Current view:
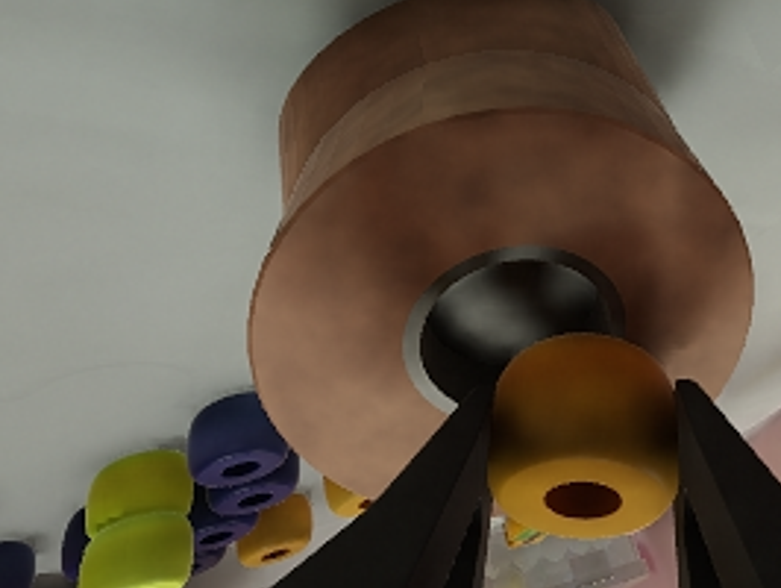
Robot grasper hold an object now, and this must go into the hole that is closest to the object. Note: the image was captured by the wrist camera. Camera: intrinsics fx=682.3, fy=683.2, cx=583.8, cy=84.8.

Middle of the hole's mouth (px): [517, 340]
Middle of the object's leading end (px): [585, 377]
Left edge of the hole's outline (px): [421, 362]
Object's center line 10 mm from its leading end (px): [584, 440]
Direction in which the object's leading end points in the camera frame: [0.02, -0.57, 0.82]
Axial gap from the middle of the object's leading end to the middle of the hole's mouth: 3.4 mm
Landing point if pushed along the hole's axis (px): [581, 362]
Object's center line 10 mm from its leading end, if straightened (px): [597, 429]
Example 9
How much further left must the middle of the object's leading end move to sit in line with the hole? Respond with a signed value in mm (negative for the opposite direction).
9.4
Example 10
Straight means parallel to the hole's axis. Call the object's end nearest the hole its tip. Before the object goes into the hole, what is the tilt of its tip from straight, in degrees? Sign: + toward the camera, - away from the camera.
+12°
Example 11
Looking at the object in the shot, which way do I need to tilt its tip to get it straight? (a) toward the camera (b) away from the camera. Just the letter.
b
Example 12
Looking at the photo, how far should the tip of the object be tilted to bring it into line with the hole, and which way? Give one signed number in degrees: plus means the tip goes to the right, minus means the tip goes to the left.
-13°
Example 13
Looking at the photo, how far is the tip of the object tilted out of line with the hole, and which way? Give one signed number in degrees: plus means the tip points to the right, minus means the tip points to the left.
13°
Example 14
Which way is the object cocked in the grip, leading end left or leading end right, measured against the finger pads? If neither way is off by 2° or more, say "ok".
ok
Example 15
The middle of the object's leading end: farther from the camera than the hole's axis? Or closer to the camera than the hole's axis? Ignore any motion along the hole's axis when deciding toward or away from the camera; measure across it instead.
Farther
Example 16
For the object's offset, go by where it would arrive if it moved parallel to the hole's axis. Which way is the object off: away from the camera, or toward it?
away
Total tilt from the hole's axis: 17°
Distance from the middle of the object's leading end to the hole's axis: 11.9 mm
